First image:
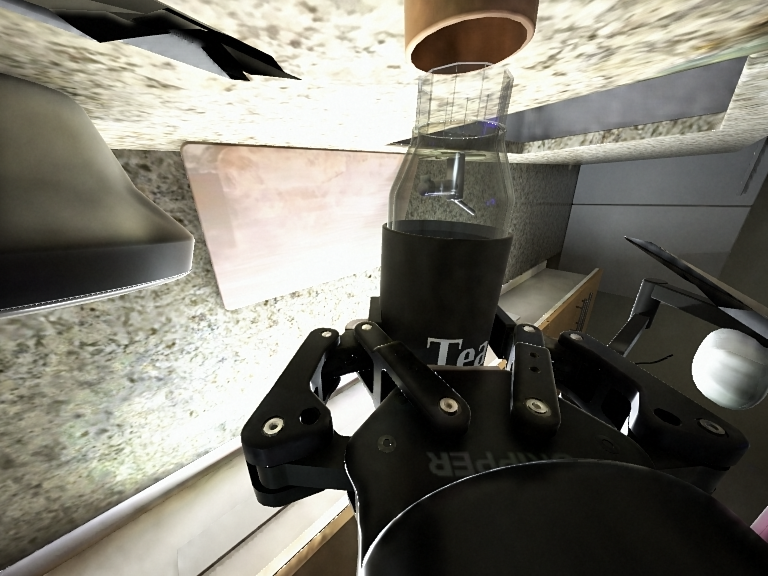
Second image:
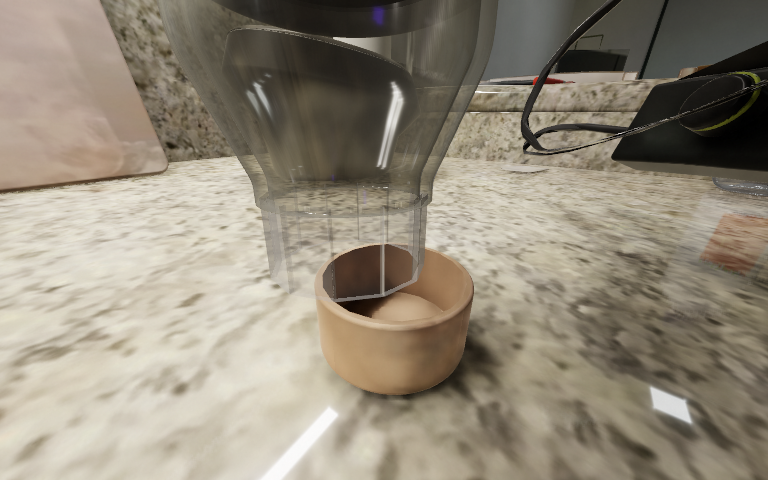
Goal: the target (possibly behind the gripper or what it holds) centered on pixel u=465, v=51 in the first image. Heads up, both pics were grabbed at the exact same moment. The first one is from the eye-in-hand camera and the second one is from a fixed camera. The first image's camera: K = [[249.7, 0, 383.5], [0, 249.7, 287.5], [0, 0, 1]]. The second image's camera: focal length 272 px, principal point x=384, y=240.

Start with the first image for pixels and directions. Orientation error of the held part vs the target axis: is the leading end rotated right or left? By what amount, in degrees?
Right, 5 deg
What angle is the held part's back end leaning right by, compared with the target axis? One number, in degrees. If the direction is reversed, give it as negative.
-5
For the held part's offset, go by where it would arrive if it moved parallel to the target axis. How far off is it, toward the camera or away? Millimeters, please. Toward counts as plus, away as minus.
-13.2 mm
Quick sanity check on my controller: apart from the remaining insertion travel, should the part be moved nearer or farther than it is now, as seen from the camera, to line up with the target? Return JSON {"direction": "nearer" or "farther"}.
{"direction": "nearer"}
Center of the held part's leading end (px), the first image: x=463, y=83
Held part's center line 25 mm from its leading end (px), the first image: x=455, y=147
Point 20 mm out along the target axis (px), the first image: x=461, y=112
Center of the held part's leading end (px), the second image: x=349, y=262
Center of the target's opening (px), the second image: x=393, y=273
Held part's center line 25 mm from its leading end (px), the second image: x=346, y=169
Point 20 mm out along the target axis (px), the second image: x=395, y=209
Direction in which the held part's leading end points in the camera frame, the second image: [0.00, 0.95, 0.32]
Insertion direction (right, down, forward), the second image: [-0.01, 0.91, 0.41]
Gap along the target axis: 6.1 mm
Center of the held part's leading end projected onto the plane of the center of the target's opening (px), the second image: x=350, y=281
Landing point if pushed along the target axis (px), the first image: x=464, y=65
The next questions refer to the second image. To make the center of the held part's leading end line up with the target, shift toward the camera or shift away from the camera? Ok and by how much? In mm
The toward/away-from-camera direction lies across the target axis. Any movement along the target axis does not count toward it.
Away, 4.0 mm
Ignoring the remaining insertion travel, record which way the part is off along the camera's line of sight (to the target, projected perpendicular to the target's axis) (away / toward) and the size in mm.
Toward, 4.0 mm
